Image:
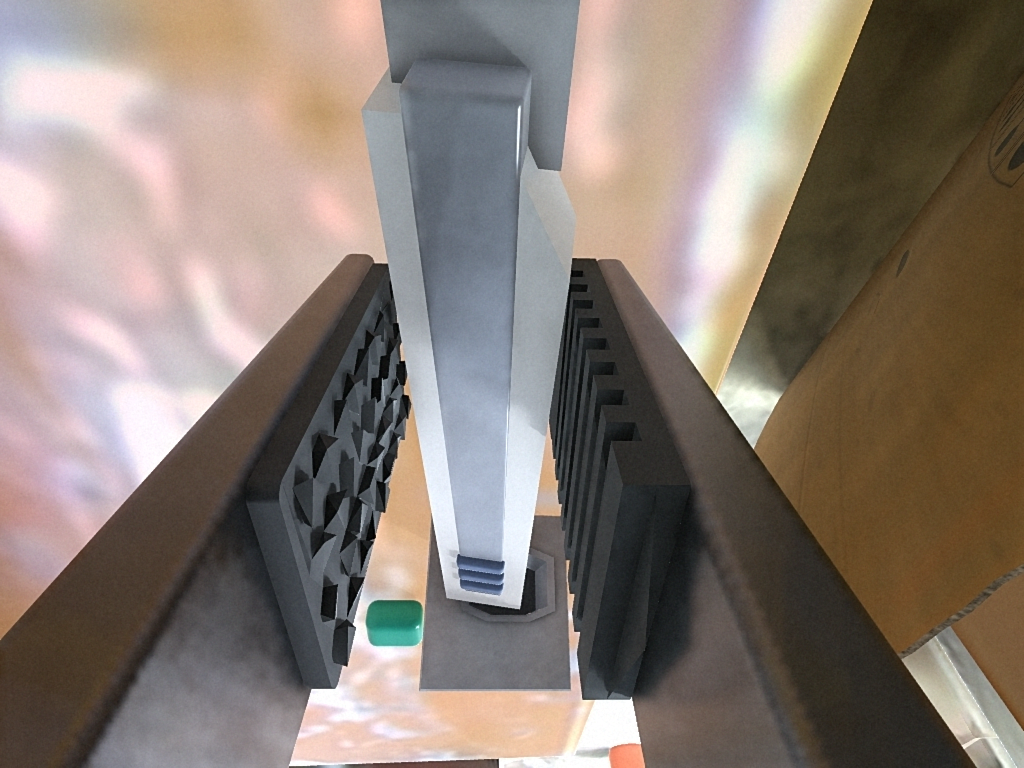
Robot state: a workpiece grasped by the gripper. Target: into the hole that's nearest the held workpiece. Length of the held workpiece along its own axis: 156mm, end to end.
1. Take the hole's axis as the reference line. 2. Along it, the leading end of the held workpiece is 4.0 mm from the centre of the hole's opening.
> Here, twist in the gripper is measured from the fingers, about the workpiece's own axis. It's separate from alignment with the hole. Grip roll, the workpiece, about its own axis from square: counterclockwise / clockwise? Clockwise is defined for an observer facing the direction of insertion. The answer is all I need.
clockwise

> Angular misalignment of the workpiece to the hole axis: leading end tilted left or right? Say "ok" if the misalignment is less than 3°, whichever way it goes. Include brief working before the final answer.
Leading end at (486, 583)
50 mm back along its center line: (484, 500)
If it were straight, that would be at (502, 557)
The difference has a component of 18.5 px left
At about 5.46 px/mm, that's 18.5 / 5.46 = 3.4 mm
Its tail end leans asin(3.4 / 50) = 4° that way, so its leading end points right
Final answer: right

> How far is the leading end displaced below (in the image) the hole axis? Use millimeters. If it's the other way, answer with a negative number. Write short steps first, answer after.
Leading end at (486, 583), hole at (508, 582)
Gap along the axis ≈ 4.0 mm
Pushed straight in, it lands at (485, 585)
Its miss has a component of 2.7 px down in the image
Scale that way ≈ 3.95 px/mm
Offset = 2.7 / 3.95 = 0.7 mm
Final answer: 0.7

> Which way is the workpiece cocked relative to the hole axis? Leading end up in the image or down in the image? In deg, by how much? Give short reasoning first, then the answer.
Leading end at (486, 583)
50 mm back along its center line: (484, 500)
If it were straight, that would be at (502, 557)
The difference has a component of 57.2 px up in the image
At about 5.57 px/mm, that's 57.2 / 5.57 = 10.3 mm
Its tail end leans asin(10.3 / 50) = 12° that way, so its leading end points down in the image
Final answer: 12° down
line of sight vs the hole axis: 8°
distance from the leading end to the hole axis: 6.3 mm
